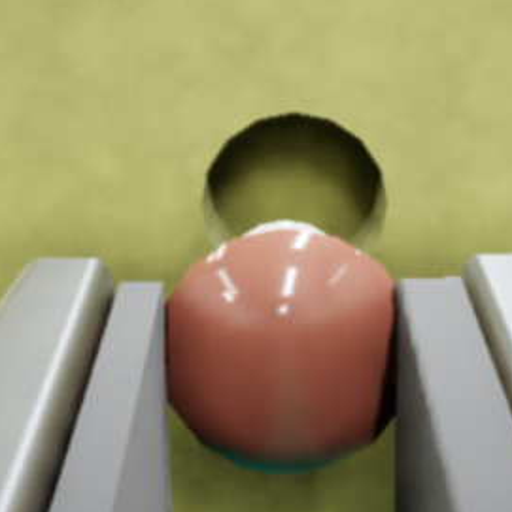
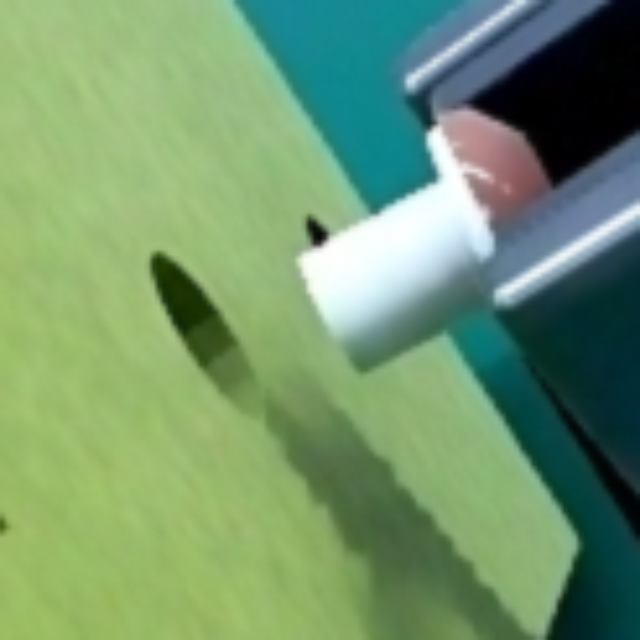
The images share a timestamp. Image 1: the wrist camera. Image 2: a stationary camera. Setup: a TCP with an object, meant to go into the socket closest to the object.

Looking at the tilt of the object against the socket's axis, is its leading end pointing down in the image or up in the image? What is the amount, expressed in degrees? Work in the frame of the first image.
up, 6 degrees
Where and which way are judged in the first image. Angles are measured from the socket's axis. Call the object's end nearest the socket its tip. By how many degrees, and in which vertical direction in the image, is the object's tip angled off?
6° up
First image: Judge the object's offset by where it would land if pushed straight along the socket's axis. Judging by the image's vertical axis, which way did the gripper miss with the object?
Down
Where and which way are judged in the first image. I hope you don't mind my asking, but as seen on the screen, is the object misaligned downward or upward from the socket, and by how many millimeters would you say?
Downward, 2.7 mm
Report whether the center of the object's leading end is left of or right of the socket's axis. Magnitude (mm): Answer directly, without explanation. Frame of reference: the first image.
left, 0.5 mm
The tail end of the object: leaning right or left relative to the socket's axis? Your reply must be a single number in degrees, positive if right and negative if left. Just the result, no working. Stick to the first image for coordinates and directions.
0
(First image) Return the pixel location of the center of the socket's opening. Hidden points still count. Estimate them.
x=294, y=205
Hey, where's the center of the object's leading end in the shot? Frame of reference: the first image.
x=285, y=281
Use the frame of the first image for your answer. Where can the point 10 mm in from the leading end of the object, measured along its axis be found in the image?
x=287, y=360
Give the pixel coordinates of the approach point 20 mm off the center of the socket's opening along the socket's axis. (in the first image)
x=296, y=311
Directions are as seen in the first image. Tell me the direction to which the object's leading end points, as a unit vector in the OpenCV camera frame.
[-0.04, -0.45, 0.89]
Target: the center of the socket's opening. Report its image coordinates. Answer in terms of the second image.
x=208, y=335
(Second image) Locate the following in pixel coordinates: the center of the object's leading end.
x=332, y=315
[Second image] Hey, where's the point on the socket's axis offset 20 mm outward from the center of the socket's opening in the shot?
x=552, y=108
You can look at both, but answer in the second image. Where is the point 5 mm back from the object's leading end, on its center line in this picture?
x=422, y=267
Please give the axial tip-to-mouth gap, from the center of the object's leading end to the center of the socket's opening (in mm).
5.7 mm
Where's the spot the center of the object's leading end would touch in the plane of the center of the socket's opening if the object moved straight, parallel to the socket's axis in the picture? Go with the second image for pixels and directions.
x=239, y=375
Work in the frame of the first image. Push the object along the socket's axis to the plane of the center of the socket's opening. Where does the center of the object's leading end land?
x=285, y=253
